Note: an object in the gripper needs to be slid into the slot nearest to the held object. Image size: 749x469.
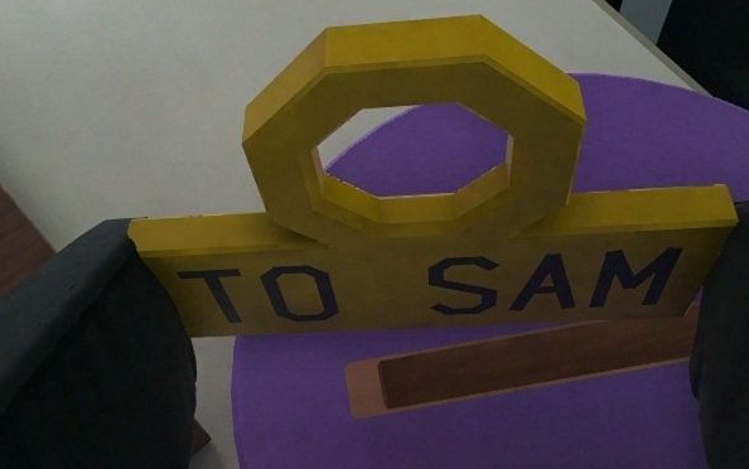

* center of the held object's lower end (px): (424, 311)
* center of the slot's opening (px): (590, 348)
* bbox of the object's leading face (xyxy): [180, 281, 686, 339]
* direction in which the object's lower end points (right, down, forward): [0.12, 0.55, 0.83]
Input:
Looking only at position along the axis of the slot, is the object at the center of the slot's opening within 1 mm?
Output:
no
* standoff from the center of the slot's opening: 19.9 mm
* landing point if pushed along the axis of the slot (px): (428, 378)
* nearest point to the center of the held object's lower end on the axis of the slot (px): (622, 274)
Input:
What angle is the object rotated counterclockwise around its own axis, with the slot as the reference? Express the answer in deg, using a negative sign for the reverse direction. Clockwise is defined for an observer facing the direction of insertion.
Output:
-8
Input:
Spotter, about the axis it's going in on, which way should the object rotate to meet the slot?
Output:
Counterclockwise
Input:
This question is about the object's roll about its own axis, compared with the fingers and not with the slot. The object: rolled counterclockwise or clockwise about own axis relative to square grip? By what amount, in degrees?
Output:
0°
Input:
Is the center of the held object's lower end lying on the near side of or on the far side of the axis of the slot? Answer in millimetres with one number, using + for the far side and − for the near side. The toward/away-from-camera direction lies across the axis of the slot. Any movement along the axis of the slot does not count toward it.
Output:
-8.5
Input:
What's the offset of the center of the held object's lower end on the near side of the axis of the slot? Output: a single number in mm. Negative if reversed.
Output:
8.5
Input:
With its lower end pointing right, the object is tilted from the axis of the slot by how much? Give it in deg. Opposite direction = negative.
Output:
1
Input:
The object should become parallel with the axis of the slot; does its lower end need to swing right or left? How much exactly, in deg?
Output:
left, 1°
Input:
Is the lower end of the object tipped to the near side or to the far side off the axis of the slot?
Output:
near side
